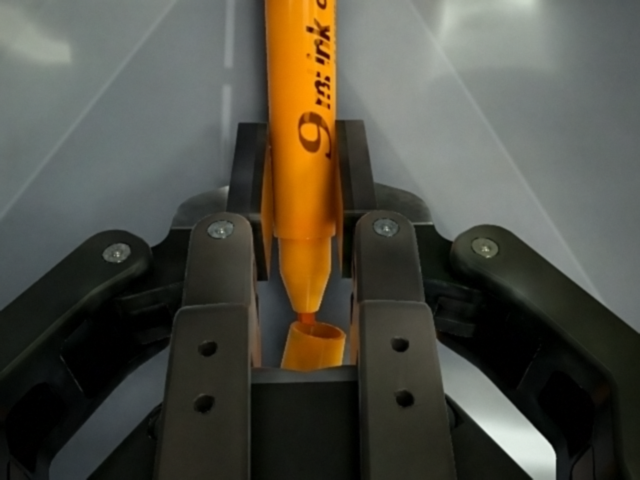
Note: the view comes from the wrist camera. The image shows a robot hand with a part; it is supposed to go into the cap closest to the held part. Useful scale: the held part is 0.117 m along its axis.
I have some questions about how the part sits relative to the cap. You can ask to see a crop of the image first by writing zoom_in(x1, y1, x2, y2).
zoom_in(240, 210, 390, 360)
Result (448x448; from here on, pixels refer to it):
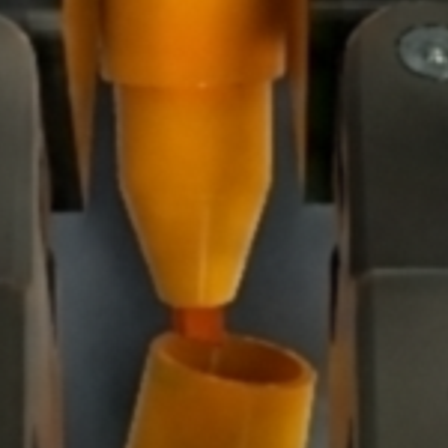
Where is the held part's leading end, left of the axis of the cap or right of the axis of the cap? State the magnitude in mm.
3 mm left
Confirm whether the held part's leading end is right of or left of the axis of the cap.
left
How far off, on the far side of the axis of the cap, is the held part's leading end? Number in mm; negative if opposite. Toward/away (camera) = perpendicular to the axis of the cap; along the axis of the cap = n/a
-2
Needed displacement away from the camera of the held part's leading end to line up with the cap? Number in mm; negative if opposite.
2
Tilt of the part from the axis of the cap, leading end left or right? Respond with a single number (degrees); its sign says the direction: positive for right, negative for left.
11
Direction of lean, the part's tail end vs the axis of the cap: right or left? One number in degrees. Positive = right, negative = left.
-11
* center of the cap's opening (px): (233, 357)
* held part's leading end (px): (202, 348)
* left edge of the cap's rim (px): (162, 344)
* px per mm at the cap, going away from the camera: 3.2
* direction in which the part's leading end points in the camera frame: [0.01, 0.99, 0.15]
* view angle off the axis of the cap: 73°
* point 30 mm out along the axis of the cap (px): (292, 50)
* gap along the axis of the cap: 1 mm
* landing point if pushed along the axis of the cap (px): (200, 359)
